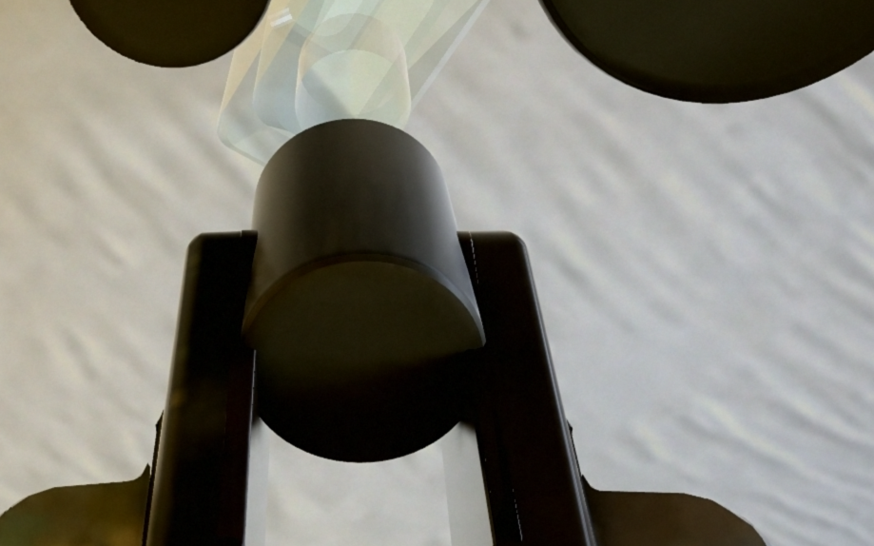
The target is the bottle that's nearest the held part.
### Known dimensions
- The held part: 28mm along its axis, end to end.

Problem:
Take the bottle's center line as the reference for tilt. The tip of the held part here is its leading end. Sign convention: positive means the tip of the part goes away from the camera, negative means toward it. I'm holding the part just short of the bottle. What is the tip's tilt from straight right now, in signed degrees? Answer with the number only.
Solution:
2.5
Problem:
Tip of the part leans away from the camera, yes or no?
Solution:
Yes
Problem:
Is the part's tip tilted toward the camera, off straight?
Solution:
No.
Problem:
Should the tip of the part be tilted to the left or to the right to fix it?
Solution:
The tip should be tilted to the right.
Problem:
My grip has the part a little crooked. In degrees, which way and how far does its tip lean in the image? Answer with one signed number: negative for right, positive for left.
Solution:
1.6°
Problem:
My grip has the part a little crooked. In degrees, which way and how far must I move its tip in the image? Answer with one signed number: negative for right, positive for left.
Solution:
-1.6°
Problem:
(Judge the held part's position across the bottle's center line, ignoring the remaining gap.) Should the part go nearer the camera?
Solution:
Yes
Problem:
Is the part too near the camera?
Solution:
No
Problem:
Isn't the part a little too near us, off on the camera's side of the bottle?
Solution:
No
